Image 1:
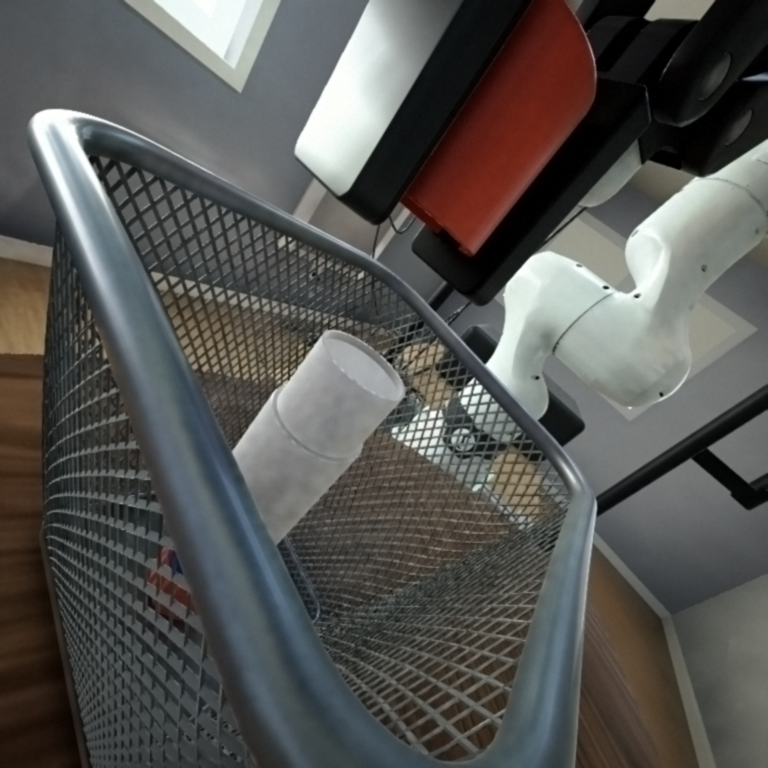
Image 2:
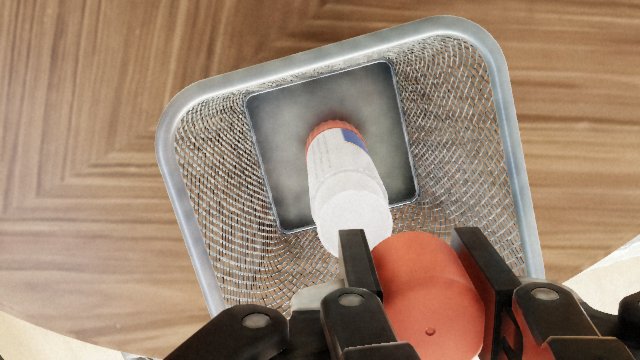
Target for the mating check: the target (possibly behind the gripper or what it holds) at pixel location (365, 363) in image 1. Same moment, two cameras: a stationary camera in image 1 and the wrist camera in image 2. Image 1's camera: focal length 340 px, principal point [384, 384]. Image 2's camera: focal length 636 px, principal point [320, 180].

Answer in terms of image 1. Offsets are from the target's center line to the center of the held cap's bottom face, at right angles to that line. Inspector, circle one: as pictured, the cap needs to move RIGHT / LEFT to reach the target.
Right

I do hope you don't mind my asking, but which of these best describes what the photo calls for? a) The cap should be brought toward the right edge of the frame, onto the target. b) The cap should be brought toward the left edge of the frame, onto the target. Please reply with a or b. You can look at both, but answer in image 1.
a

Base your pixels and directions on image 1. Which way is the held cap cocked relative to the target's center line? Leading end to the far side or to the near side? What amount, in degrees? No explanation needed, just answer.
1 degree to the near side

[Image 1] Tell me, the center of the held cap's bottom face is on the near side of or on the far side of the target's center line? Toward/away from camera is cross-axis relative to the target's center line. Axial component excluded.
near side

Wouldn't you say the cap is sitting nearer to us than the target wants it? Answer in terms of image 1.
Yes
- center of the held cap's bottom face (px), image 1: [412, 208]
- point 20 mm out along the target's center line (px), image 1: [423, 292]
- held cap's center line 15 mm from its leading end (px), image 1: [472, 122]
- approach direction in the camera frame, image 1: [-0.60, 0.70, 0.37]
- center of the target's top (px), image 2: [354, 225]
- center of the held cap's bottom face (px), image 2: [410, 278]
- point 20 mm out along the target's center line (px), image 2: [361, 251]
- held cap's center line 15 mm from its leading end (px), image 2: [421, 307]
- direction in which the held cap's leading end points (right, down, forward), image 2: [-0.04, -0.31, 0.95]
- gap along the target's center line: 30 mm
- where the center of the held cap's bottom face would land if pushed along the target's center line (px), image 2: [392, 235]
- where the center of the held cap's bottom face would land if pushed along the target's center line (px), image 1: [319, 339]

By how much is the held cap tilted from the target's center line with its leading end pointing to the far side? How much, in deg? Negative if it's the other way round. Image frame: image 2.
-1

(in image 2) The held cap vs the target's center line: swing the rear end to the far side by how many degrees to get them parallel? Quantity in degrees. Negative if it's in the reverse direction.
-1
